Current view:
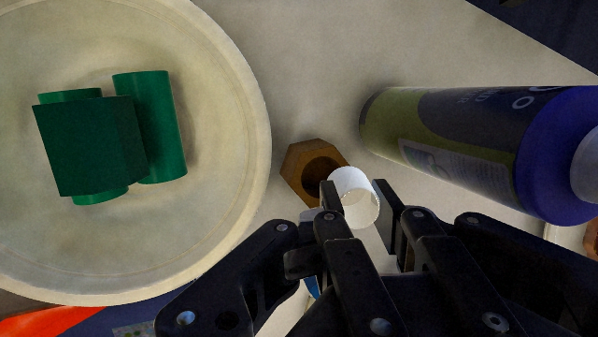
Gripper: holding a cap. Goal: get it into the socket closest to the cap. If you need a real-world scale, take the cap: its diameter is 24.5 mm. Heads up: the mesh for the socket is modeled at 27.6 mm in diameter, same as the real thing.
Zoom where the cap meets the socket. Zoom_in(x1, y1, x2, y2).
zoom_in(260, 100, 410, 250)
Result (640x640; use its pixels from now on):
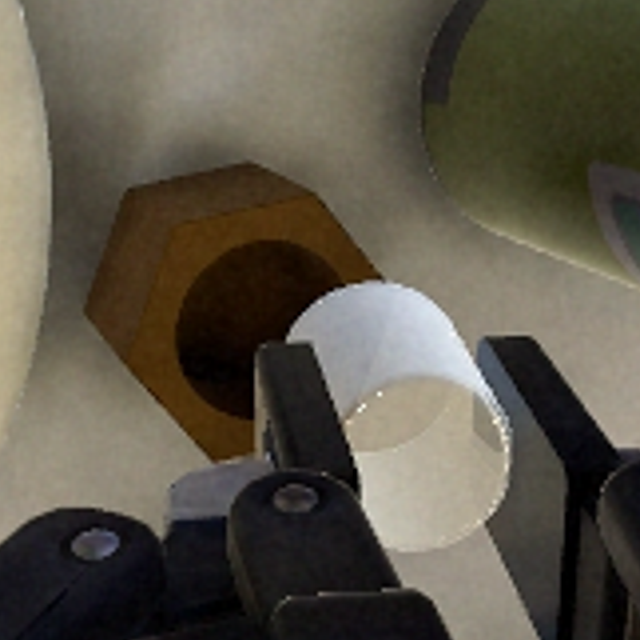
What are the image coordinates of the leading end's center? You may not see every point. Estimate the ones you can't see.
[370, 371]
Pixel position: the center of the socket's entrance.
[265, 331]
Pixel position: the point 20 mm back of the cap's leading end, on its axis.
[400, 426]
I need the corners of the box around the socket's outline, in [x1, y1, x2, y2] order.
[175, 239, 351, 420]
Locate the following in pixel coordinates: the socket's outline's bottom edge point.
[263, 419]
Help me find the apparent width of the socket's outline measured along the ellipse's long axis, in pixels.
186 px
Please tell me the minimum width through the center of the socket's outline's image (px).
169 px
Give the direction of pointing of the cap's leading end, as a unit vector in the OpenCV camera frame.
[-0.04, -0.28, 0.96]
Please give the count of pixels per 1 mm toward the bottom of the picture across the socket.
6.5
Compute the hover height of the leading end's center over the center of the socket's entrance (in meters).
0.025 m
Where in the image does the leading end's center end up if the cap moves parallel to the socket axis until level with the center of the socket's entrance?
[304, 322]
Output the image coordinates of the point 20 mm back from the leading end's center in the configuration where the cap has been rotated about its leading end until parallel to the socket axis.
[435, 419]
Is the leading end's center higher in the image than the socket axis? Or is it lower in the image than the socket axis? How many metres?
higher, 0.001 m
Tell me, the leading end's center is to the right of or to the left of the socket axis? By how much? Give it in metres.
right, 0.006 m
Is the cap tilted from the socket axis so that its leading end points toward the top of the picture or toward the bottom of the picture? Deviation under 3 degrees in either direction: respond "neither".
neither
